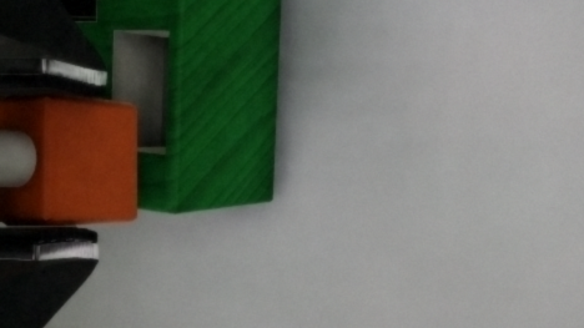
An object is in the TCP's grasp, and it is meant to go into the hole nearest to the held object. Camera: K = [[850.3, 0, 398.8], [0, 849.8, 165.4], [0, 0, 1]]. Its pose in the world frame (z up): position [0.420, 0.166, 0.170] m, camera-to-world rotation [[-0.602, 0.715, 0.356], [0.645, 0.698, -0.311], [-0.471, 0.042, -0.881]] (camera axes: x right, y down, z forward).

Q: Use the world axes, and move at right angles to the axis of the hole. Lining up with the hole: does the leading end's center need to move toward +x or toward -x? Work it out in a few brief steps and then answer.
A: Move toward the bottom of the picture ≈ -15.1 mm, along [0.73, 0.68, 0.00]
Move further from the camera ≈ 3.3 mm, along [0.68, -0.73, 0.00]
x: -15.1 × 0.73 + 3.3 × 0.68 = -8.8 mm
Final answer: -x

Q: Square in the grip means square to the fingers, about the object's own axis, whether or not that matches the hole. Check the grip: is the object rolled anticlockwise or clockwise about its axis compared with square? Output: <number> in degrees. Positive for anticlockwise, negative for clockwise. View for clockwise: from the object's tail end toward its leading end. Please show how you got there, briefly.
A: Across its leading end, its midline runs from (118, 220) to (118, 107)
Square in the fingers, that would run from (115, 220) to (121, 107)
So it's rolled about 3° anticlockwise
Final answer: 3

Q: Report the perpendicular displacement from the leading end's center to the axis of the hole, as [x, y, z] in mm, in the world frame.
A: [-8.8, -12.8, 0.0]

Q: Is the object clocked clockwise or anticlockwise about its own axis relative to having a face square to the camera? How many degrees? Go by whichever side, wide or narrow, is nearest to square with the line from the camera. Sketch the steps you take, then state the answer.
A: Across its leading end, its midline runs from (118, 220) to (118, 107)
Square to the camera, that would run from (115, 220) to (121, 107)
So it's rolled about 4° anticlockwise
Final answer: 4 degrees anticlockwise

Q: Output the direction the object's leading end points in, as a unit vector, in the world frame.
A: [0.07, 0.04, -1.00]

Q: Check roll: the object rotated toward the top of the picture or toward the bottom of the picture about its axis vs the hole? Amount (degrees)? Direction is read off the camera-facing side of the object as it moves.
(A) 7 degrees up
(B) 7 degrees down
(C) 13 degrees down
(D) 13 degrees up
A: A

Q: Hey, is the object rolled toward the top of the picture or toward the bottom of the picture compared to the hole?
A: up

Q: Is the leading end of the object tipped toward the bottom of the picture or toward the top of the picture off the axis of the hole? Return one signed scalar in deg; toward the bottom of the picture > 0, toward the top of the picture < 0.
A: 4

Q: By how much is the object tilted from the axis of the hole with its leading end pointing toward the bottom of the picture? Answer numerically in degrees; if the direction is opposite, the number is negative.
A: 4

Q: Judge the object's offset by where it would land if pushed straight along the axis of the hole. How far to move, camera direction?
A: 3.3 mm away from the camera.

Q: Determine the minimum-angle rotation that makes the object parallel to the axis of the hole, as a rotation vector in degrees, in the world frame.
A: [-2, 4, 0]

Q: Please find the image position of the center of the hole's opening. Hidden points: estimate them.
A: (136, 91)

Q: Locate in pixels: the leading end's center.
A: (118, 163)

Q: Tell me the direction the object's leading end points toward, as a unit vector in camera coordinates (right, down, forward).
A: [0.45, 0.03, 0.89]

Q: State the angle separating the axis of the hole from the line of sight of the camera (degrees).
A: 45

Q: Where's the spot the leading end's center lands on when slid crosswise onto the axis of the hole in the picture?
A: (105, 89)

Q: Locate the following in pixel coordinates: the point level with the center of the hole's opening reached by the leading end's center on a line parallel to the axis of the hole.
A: (149, 162)
